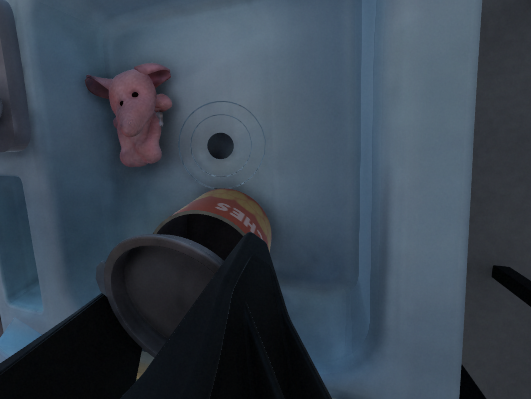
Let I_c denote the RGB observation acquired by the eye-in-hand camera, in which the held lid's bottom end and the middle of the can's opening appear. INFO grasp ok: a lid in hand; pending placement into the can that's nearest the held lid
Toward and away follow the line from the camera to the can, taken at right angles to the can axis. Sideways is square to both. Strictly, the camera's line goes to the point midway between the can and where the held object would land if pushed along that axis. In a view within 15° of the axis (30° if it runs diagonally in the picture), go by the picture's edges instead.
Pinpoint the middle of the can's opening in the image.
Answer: [201, 270]

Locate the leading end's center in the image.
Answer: [182, 296]

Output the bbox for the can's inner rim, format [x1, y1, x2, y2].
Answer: [149, 213, 261, 324]

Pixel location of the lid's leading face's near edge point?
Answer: [211, 250]

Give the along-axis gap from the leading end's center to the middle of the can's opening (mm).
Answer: 26 mm

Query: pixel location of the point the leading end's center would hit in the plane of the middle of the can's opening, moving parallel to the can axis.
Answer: [202, 265]

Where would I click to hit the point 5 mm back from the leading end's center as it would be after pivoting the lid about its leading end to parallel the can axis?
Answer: [177, 303]

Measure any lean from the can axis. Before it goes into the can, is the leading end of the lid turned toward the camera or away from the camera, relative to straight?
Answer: toward

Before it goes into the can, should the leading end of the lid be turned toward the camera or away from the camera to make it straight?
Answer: away

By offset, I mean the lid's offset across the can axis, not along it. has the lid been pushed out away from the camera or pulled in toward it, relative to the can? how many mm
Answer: pulled in toward the camera, 3 mm

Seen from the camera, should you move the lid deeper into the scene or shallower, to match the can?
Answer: Deeper

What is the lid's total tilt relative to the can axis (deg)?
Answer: 11°
